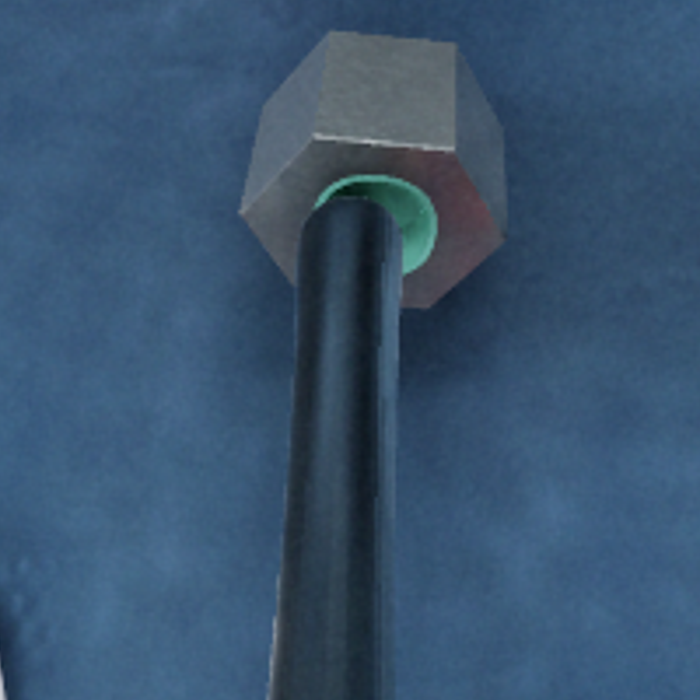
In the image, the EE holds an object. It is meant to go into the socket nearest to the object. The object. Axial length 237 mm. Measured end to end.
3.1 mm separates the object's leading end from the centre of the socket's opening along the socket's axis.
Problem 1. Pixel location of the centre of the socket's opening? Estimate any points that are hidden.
(374, 228)

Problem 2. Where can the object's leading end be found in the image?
(350, 233)

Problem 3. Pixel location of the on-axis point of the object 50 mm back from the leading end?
(340, 496)

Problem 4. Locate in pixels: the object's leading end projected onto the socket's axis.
(373, 241)

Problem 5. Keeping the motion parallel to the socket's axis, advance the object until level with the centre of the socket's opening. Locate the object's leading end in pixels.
(352, 220)

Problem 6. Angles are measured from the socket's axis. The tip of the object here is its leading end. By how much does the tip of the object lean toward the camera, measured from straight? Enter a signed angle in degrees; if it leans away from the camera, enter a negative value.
-2°

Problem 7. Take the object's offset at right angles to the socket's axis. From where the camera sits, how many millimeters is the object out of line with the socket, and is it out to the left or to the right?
4 mm, to the left

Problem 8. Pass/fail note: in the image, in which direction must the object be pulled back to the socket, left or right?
Right

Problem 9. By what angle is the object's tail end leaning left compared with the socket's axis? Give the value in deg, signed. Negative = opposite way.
-3

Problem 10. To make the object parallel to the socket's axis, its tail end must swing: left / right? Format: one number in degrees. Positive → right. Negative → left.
-3

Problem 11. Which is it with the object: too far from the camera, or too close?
Too close to the camera, 2 mm.

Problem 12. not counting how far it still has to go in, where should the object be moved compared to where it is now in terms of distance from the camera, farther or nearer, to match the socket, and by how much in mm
farther, 2 mm
